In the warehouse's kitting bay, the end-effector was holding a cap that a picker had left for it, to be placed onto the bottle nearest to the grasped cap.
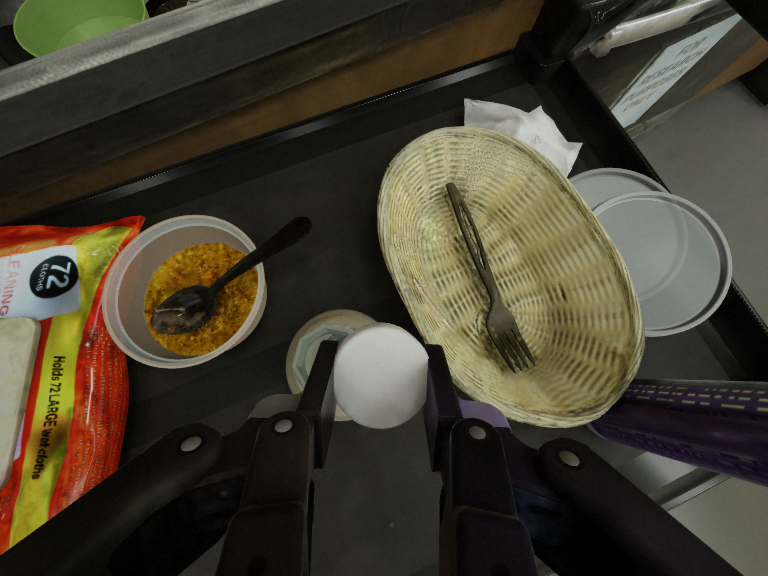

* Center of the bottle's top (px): (328, 359)
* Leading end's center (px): (379, 368)
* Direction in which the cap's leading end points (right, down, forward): [-0.07, 0.04, 1.00]
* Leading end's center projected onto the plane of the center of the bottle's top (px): (379, 368)

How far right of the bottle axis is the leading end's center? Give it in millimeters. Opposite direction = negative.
+20.4

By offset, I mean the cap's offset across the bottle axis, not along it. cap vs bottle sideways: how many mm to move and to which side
20.4 mm, left

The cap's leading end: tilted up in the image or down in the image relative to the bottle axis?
Up

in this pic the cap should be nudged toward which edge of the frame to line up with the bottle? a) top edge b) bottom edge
a

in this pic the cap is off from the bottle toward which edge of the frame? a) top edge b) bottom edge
b
